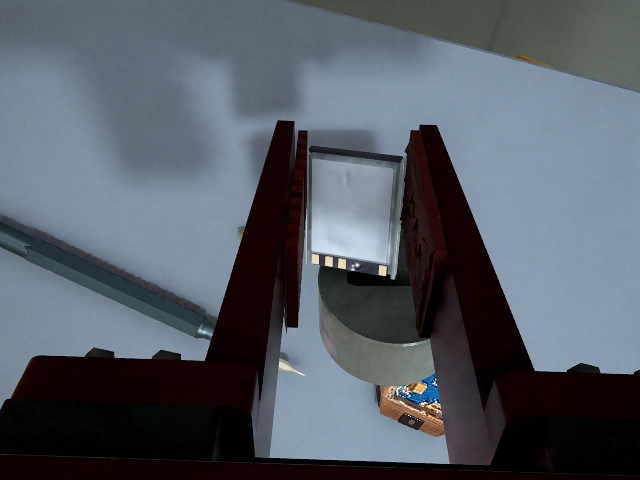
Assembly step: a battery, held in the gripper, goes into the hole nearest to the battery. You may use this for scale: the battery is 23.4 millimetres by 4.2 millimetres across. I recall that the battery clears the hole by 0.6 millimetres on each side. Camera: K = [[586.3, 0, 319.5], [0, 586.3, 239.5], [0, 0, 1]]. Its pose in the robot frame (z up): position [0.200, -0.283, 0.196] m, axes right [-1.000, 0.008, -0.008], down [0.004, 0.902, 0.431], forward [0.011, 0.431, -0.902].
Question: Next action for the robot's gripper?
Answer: Swing the battery's tail end 22 deg closer to the camera, pivoting on its leading end. Twist it 17 deg counterclockwise, as seen from its tail end. Shift the battery 11.5 mm right and 3.2 mm farther from the camera. Then slide it straight in.
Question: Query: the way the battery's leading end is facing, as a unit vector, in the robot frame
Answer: [0.02, 1.00, -0.05]
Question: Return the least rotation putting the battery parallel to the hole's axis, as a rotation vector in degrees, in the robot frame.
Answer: [-22, 1, 1]
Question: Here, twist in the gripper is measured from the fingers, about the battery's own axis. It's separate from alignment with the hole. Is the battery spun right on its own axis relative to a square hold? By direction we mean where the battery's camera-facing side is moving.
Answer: No
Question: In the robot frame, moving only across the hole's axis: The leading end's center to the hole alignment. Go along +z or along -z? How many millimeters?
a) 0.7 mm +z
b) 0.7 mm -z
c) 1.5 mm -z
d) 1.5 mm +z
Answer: c
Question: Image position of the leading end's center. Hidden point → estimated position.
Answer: (349, 269)
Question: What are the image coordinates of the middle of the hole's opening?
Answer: (394, 277)
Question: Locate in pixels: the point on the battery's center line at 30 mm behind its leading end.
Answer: (354, 157)
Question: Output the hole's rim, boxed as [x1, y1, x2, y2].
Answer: [346, 269, 441, 286]
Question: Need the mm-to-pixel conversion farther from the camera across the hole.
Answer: 3.1
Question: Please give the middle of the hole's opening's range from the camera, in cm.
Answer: 15.5 cm
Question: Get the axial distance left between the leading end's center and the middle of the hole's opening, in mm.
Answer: 5.9 mm
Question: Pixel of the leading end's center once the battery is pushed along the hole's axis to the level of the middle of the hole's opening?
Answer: (348, 283)
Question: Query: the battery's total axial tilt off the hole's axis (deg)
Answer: 22 deg
